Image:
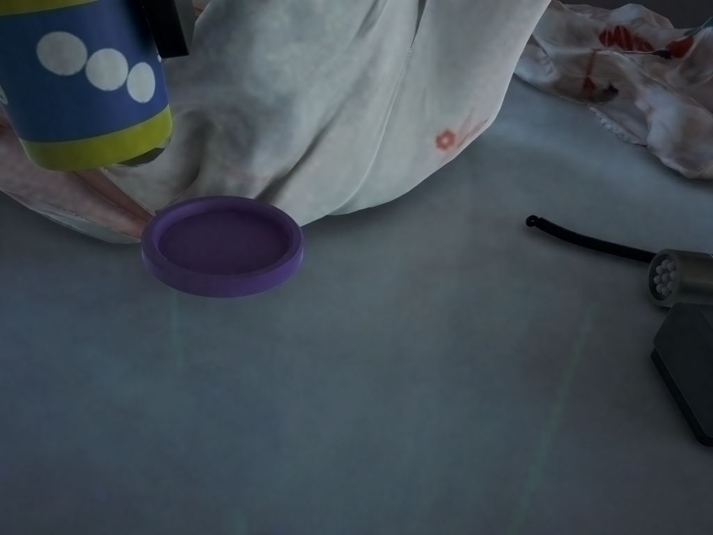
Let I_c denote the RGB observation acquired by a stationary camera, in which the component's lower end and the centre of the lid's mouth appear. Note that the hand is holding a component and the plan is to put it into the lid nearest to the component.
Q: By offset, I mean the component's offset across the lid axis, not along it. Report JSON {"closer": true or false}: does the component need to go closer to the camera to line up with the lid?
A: {"closer": false}

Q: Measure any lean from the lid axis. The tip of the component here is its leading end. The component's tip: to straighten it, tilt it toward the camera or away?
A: Away, by 6.0°.

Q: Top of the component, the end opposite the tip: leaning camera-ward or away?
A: Away

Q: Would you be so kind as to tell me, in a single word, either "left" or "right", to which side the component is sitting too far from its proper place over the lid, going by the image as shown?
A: left

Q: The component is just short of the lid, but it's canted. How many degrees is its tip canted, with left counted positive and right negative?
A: -11.8°

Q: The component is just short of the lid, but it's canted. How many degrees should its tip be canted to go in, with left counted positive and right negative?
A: +11.8°
